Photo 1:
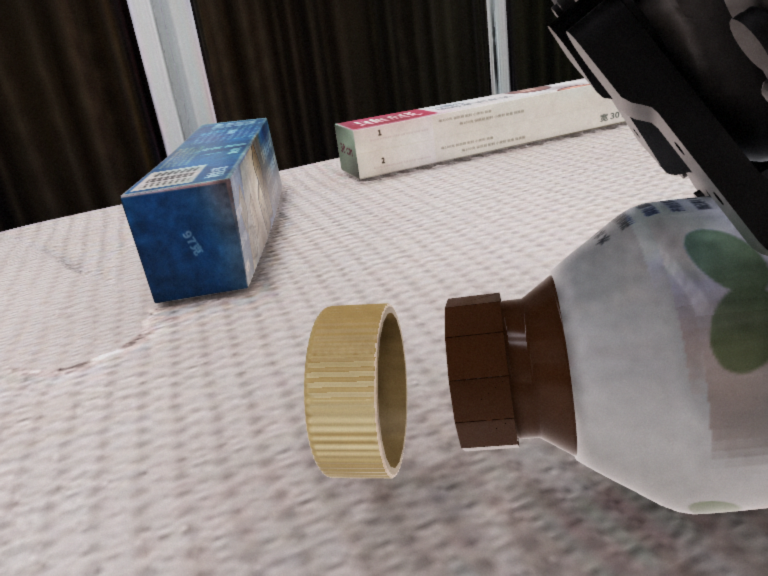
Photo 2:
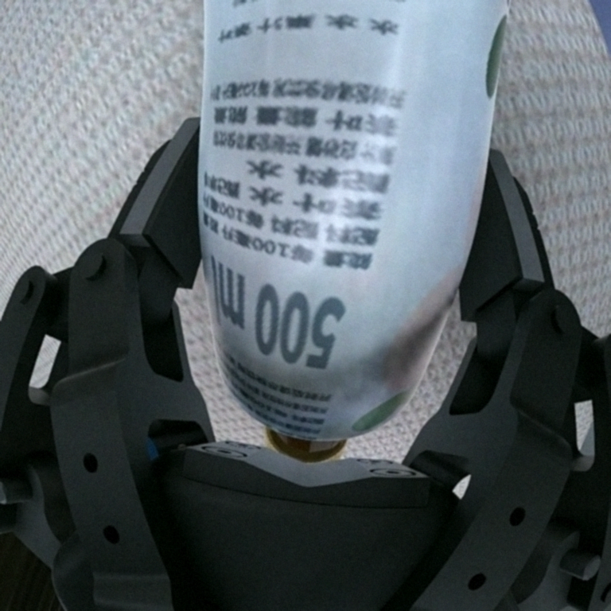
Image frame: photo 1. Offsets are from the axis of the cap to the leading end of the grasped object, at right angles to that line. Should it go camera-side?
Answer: No.

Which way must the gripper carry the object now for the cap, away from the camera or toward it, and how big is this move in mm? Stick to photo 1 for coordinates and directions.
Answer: Away from the camera, 2.6 mm.

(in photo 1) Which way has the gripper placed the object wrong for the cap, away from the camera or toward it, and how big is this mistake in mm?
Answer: Toward the camera, 2.6 mm.

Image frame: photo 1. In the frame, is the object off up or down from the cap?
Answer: up

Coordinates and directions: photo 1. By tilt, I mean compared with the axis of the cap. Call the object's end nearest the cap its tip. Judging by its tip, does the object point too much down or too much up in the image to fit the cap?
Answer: down

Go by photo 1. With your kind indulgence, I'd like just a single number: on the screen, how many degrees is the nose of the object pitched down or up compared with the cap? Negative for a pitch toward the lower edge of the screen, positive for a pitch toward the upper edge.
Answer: -4°

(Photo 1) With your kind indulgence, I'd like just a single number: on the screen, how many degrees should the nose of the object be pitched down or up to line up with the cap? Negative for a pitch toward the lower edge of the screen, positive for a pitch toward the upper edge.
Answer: +4°
